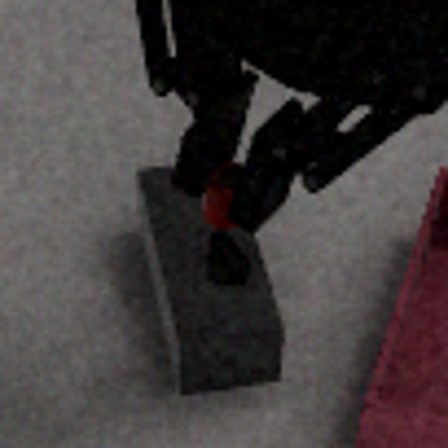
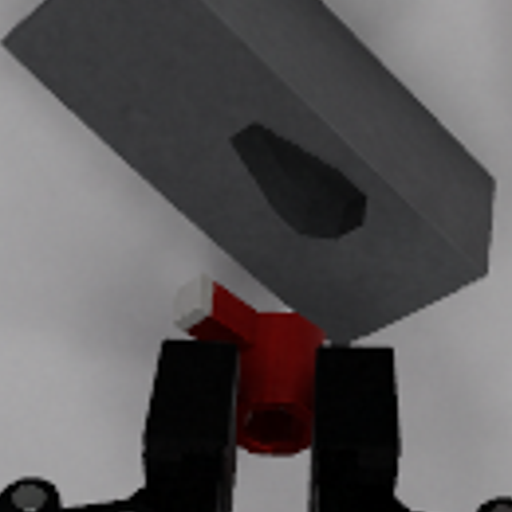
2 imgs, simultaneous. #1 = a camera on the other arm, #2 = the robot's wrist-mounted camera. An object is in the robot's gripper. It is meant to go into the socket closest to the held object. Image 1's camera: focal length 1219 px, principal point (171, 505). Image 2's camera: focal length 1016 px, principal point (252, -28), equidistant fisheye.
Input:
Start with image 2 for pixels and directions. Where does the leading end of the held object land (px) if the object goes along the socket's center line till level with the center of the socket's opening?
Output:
(293, 199)
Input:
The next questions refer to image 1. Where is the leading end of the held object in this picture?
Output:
(220, 199)
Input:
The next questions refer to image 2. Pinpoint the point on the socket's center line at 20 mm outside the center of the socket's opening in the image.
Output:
(264, 277)
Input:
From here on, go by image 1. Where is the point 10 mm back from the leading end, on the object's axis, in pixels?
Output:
(226, 175)
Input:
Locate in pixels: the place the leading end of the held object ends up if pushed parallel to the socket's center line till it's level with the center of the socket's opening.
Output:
(218, 263)
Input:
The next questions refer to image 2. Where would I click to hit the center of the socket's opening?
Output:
(296, 182)
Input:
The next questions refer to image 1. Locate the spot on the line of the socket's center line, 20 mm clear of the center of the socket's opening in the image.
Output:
(227, 208)
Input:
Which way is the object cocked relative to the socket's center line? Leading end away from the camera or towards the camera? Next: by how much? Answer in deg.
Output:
6° away
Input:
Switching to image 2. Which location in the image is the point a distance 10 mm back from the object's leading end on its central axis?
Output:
(246, 383)
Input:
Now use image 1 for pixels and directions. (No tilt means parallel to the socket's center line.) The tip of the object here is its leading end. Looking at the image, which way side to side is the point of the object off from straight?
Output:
Left
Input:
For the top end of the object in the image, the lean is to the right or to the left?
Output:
right
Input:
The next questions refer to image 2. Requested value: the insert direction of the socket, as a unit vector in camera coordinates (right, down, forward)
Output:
[0.24, -0.45, 0.86]
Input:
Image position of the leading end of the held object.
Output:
(251, 323)
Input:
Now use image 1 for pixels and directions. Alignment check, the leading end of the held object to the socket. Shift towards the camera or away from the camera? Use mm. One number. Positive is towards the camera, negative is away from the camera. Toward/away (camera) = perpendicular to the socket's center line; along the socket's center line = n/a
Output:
-2.5
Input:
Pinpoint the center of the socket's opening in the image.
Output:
(225, 257)
